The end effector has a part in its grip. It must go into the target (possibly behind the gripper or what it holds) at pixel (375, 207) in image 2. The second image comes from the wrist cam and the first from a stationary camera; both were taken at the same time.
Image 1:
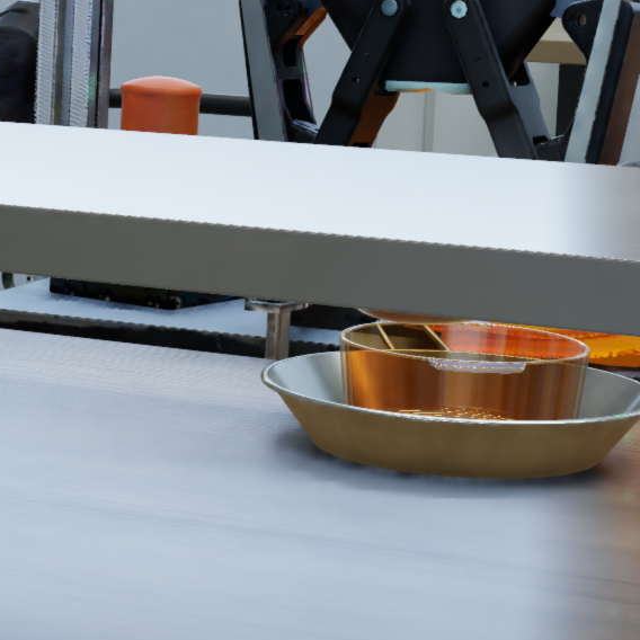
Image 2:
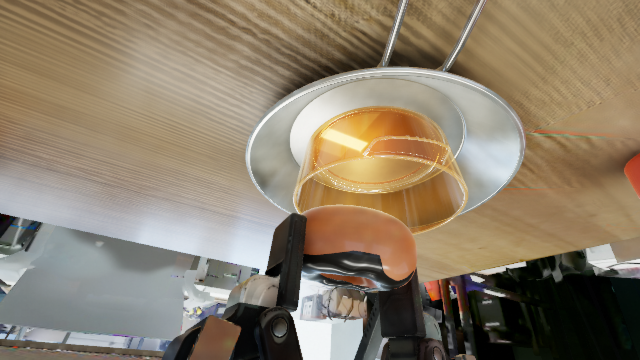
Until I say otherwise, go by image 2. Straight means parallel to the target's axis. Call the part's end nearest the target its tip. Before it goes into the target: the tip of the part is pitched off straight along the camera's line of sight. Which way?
Toward the lens
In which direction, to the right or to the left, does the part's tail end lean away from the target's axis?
Left
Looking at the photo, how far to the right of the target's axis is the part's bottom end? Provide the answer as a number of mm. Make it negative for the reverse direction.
-12.5
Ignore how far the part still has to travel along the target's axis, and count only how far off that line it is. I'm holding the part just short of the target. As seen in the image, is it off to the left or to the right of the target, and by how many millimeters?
To the left, 12.5 mm
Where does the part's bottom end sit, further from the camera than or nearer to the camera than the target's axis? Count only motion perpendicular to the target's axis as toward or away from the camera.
Nearer
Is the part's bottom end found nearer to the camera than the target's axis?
Yes
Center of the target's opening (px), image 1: (463, 340)
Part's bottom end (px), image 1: (425, 309)
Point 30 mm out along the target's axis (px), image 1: (468, 255)
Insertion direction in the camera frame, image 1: [-0.03, 0.99, 0.12]
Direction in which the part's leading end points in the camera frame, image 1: [0.02, 0.97, 0.23]
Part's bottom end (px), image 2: (350, 221)
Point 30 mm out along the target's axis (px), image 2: (378, 266)
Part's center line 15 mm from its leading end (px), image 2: (348, 252)
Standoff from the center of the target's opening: 10.0 mm
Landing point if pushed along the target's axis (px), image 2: (350, 202)
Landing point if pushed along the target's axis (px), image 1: (423, 338)
